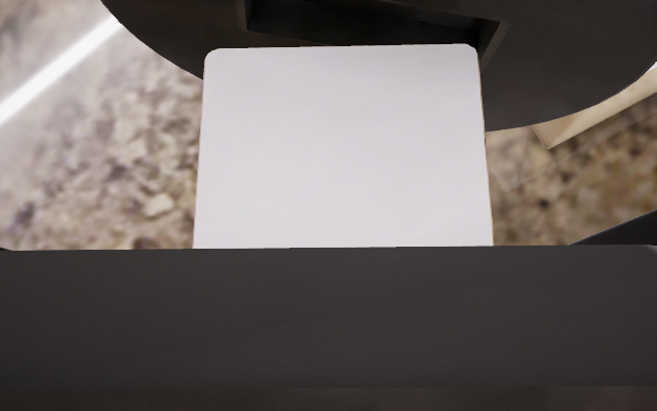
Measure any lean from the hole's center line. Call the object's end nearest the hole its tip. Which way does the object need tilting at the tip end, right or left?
Right
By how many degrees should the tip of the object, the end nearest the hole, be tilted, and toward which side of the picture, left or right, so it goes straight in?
9° to the right
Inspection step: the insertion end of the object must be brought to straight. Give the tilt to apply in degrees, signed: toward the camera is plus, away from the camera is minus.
7°
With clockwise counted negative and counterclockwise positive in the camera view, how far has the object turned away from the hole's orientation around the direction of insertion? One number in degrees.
+5°
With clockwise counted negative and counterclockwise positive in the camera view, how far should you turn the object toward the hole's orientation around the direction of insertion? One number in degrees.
-5°
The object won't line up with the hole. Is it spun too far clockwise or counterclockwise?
It's spun 5° too far counterclockwise.
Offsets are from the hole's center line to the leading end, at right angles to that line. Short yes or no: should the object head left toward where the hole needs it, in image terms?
No
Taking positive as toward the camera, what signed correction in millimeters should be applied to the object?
-20.7 mm
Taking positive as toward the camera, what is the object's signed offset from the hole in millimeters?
+20.7 mm
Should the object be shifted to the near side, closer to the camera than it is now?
No
